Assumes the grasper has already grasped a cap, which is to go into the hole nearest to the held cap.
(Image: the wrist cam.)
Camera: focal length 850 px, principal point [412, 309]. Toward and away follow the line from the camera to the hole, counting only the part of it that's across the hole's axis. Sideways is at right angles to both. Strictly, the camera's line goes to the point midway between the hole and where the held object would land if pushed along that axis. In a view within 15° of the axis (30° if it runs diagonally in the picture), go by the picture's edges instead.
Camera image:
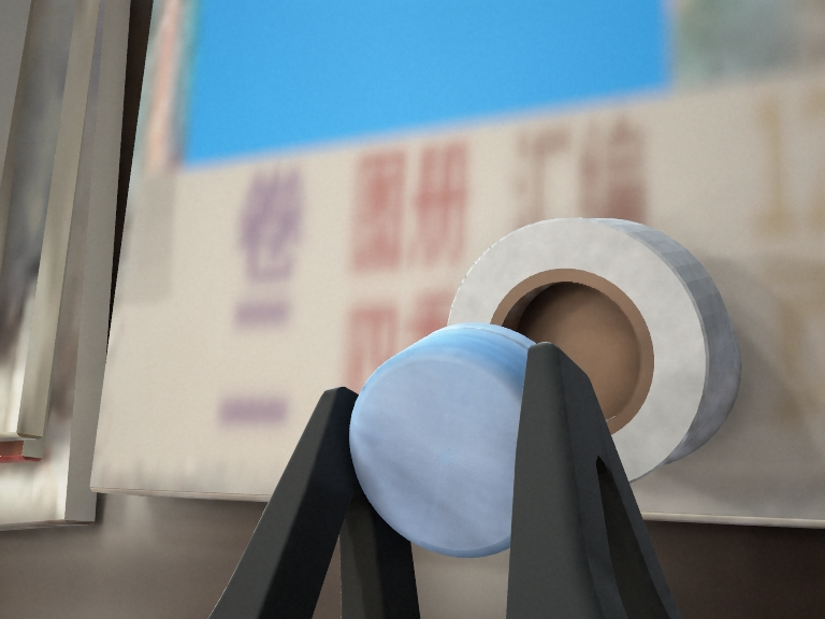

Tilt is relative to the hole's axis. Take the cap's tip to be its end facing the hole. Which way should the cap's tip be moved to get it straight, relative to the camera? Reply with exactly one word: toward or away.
toward
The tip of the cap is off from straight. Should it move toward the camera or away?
toward
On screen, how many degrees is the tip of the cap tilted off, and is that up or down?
8°, up
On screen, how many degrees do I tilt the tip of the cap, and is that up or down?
8°, down
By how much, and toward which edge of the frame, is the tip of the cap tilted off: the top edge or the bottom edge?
8° toward the top edge
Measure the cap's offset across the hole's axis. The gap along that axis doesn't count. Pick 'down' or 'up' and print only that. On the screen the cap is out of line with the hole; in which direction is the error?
down
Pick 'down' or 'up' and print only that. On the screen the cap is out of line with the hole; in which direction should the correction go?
up
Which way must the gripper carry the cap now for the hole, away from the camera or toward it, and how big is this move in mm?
Away from the camera, 5.6 mm.
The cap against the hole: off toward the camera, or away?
toward the camera
